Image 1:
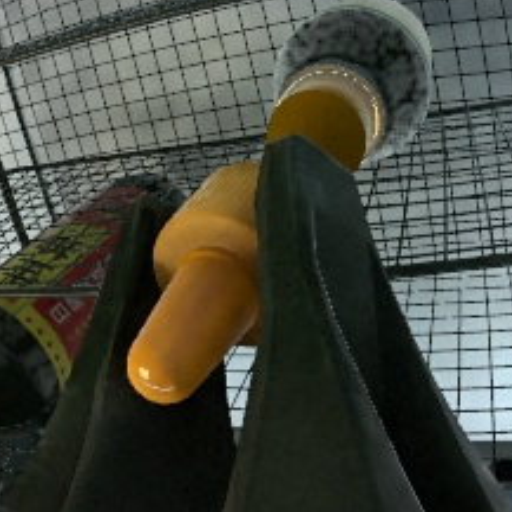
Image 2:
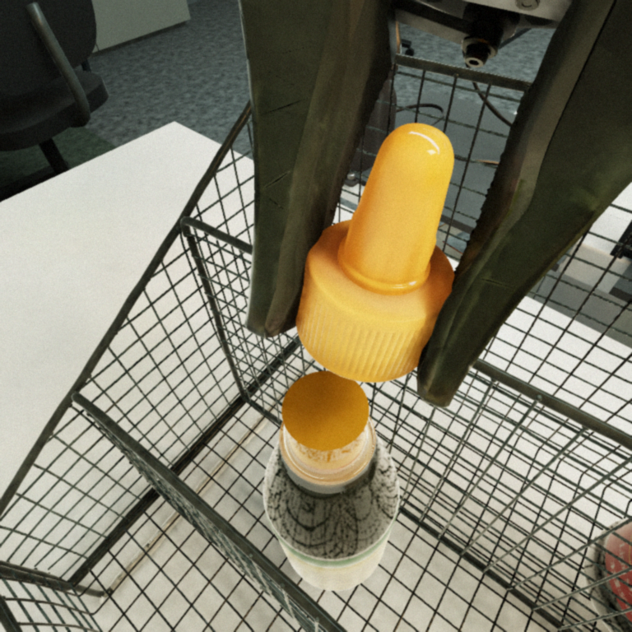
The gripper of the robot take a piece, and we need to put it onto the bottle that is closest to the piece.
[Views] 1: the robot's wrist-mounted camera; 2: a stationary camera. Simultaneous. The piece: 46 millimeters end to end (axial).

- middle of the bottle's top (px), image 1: (315, 140)
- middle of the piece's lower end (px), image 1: (263, 230)
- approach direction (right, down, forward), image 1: [0.29, -0.36, 0.89]
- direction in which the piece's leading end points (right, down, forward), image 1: [0.39, -0.46, 0.80]
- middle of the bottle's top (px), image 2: (325, 407)
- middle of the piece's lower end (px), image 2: (362, 325)
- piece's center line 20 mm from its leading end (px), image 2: (383, 261)
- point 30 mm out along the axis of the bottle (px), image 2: (320, 347)
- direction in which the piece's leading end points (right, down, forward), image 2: [-0.11, 0.63, 0.77]
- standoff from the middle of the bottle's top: 34.1 mm
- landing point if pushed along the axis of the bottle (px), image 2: (358, 397)
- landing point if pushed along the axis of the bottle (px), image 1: (299, 174)
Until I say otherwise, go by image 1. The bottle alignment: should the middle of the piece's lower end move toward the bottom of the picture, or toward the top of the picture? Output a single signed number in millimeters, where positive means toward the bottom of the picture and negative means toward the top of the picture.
-9.5
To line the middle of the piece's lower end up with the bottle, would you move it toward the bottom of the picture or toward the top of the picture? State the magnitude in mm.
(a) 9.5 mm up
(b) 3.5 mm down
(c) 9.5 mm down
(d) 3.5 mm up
a
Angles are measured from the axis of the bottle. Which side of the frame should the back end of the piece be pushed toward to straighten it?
Right
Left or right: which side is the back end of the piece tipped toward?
Left
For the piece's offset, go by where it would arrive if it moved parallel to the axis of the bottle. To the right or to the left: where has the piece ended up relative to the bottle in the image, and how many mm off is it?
To the left, 3.9 mm
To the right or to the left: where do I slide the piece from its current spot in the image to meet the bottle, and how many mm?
To the right, 3.9 mm
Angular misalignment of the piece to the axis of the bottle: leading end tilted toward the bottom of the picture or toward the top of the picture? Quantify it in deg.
7° up
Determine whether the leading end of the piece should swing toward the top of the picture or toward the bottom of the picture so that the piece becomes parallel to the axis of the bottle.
down
